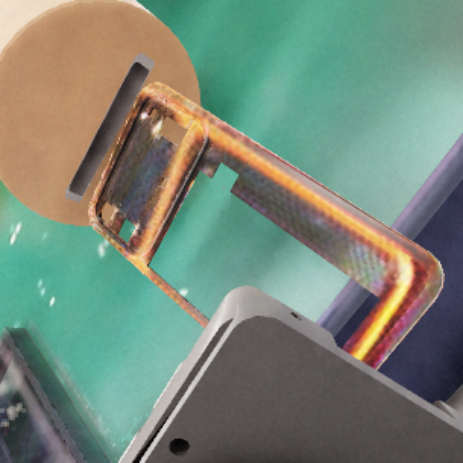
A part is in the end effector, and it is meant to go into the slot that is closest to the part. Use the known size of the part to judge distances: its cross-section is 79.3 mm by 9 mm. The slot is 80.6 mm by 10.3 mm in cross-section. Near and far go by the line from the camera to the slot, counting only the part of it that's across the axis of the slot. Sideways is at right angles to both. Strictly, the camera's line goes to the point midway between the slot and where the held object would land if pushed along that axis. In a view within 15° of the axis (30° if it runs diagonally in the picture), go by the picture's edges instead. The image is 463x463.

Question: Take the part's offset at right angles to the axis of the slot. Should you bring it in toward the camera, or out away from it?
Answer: Out away from it
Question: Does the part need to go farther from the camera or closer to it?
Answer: Farther from the camera, by 8 mm.
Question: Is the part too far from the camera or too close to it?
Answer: Too close to the camera, by 8 mm.
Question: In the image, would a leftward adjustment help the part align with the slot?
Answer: No
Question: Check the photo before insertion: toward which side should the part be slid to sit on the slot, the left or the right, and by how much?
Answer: The right, 2 mm
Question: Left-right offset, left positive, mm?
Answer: 2 mm
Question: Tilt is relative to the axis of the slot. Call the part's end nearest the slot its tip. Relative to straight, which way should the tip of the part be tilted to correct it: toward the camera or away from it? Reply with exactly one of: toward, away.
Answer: away
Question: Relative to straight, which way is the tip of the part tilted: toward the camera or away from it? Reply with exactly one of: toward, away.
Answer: toward
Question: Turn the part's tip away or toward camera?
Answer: away
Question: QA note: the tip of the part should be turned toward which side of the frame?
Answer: Right
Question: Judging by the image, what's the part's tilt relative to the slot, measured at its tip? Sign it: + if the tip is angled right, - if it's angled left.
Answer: -10°
